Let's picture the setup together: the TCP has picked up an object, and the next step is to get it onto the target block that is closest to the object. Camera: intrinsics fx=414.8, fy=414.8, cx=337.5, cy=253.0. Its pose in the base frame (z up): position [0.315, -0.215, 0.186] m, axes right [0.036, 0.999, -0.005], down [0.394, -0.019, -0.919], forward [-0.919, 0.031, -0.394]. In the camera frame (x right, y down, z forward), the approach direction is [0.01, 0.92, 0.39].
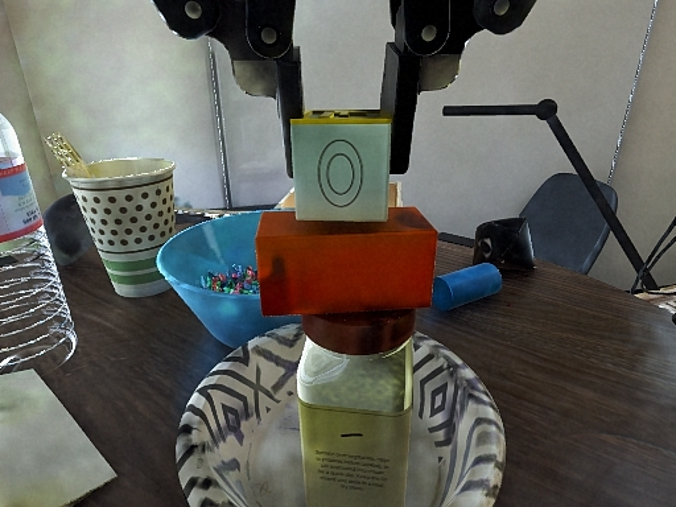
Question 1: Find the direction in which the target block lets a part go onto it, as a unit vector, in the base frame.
[0.00, 0.00, -1.00]

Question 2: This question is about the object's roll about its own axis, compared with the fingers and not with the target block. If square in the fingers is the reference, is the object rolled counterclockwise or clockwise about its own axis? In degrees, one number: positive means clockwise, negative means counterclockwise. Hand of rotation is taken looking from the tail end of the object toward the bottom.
10

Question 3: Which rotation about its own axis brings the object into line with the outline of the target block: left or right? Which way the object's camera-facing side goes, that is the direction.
Right

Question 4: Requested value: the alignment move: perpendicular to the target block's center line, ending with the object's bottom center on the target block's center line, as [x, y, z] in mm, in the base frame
[0.1, -0.3, 0.0]

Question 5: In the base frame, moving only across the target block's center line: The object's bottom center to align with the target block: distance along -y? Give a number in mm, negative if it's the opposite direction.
0.3

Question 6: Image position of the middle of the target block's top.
[343, 220]

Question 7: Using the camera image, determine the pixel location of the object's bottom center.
[344, 207]

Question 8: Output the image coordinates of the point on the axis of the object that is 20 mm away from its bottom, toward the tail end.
[343, 149]

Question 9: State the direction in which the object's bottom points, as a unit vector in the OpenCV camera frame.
[0.02, 0.92, 0.40]

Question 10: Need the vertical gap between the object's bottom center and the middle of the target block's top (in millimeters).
4.4

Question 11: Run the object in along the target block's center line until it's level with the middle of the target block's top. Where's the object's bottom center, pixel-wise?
[344, 219]

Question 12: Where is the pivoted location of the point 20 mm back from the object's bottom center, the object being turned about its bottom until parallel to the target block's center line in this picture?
[344, 148]
